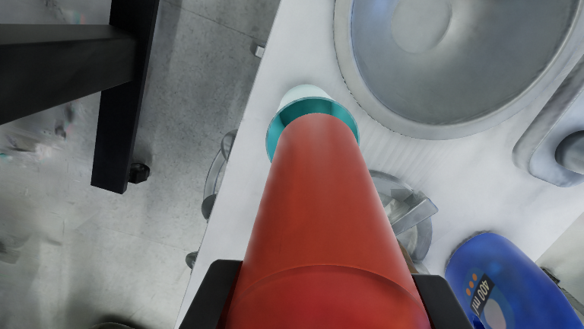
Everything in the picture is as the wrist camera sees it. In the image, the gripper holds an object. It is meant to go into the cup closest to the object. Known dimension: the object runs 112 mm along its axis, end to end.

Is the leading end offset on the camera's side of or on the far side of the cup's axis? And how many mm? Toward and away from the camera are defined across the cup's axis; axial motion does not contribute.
camera's side, 6.1 mm
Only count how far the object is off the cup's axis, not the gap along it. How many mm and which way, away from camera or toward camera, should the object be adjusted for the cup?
6.1 mm away from the camera.
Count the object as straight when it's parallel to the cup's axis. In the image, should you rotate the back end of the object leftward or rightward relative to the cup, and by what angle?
Rightward, 4°
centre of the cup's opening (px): [312, 144]
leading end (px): [316, 150]
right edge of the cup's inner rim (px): [357, 133]
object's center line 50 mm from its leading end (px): [319, 222]
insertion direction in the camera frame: [-0.01, -0.42, 0.91]
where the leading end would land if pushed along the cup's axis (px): [312, 132]
